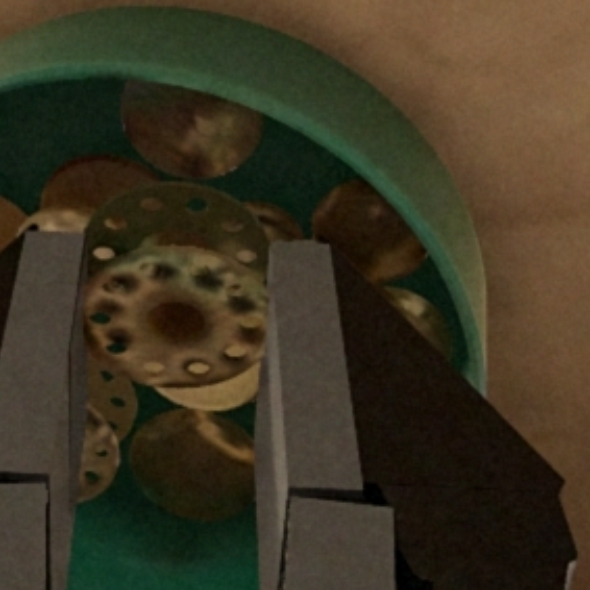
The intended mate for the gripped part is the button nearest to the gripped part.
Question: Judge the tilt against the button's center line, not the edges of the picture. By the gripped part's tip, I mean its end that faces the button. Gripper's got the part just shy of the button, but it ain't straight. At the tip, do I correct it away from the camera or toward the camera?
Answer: Away

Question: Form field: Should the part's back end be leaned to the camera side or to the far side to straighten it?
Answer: The back end should be leaned 5.0° to the camera side.

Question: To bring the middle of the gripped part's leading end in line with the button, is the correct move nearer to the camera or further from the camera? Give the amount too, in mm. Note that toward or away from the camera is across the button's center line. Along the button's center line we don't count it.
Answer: Nearer, 2.6 mm

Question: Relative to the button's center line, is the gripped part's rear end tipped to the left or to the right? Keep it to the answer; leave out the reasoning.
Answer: Right

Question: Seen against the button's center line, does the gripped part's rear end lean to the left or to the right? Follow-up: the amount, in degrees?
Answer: Right, 12.8°

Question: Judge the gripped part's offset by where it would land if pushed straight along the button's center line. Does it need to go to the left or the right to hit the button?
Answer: left

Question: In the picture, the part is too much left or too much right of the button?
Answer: Too much right
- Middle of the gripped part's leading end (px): [174, 252]
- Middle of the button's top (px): [188, 119]
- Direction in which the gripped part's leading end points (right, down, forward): [0.05, -0.63, 0.77]
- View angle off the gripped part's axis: 42.3°
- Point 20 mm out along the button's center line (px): [152, 202]
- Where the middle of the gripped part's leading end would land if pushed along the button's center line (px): [214, 150]
